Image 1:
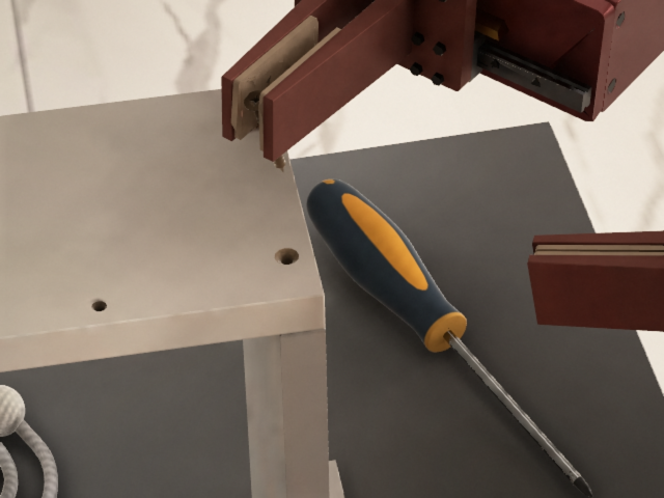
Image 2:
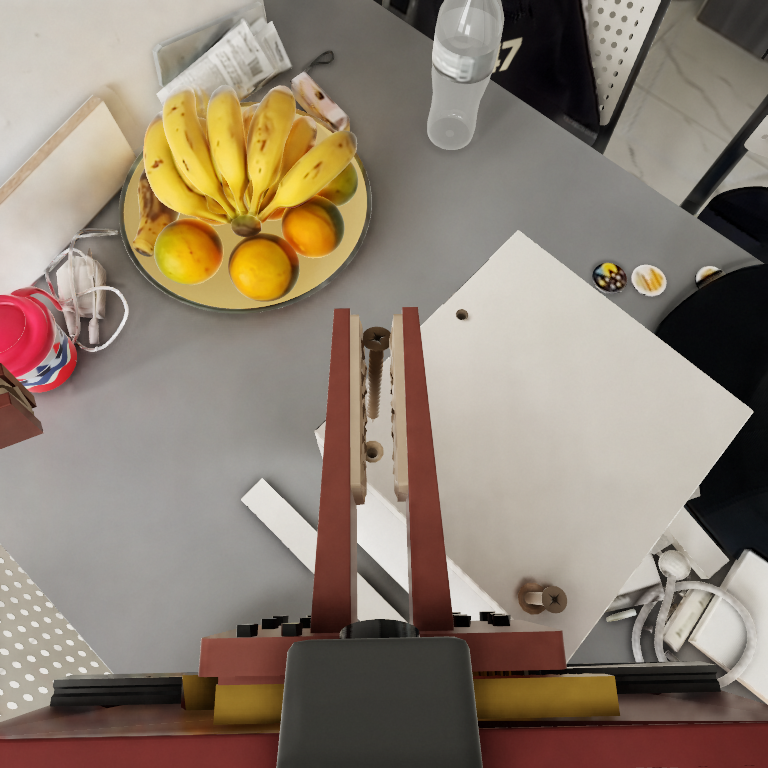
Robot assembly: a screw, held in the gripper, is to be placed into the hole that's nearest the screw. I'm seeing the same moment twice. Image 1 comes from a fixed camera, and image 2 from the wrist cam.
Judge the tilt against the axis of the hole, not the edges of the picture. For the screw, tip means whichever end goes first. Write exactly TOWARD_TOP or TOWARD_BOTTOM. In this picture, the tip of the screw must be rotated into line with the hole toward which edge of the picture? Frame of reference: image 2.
TOWARD_TOP
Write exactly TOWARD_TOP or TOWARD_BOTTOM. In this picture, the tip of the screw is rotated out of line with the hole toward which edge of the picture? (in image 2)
TOWARD_BOTTOM
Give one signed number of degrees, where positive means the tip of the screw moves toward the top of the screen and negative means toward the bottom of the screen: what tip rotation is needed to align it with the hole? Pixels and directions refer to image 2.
17
